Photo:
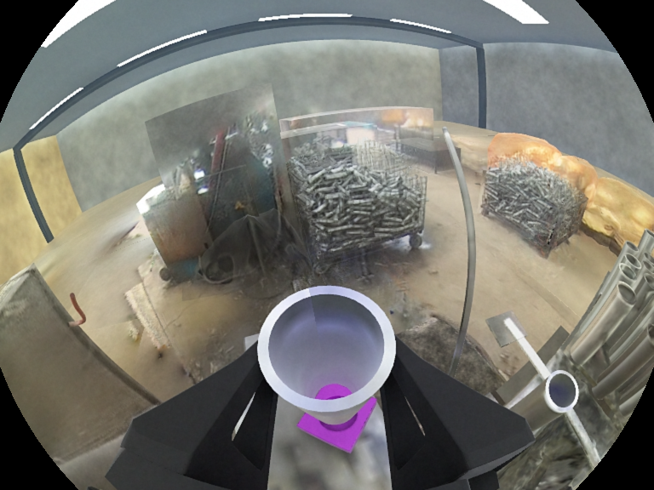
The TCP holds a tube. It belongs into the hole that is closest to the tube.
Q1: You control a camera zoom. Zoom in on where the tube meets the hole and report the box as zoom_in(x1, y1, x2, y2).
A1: zoom_in(190, 230, 420, 460)
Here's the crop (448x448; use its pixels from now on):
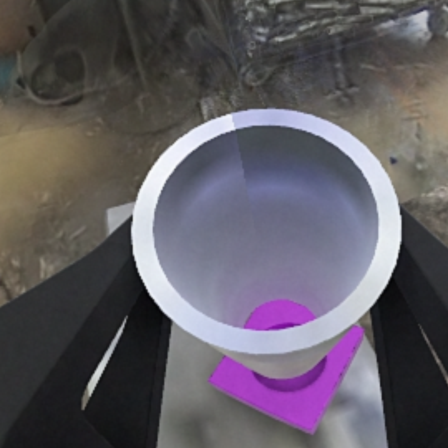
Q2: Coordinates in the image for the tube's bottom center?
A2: x=281, y=335
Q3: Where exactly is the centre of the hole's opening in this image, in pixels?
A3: x=287, y=356
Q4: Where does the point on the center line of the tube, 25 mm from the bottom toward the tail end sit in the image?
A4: x=280, y=329
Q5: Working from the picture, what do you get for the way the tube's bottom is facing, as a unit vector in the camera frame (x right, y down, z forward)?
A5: [0.04, 0.70, 0.72]
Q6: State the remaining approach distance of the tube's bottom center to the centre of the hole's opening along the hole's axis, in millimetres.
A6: Can't tell exactly at this size: about 43 to 74 mm. A closer look would help.
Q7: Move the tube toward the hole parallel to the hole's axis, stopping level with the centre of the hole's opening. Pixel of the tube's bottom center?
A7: x=291, y=364
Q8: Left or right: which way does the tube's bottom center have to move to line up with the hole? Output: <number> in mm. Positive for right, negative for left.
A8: -0.8
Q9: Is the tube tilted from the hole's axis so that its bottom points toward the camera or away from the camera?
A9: away
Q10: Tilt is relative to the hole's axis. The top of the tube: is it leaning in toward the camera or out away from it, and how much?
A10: In toward the camera, 13 degrees
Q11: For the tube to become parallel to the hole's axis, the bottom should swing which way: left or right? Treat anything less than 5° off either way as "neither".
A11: neither
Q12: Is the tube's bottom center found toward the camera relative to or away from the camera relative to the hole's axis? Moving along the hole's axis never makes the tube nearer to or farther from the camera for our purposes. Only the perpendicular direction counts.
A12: toward
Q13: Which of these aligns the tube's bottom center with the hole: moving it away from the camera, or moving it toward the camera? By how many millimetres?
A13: away, 5.7 mm
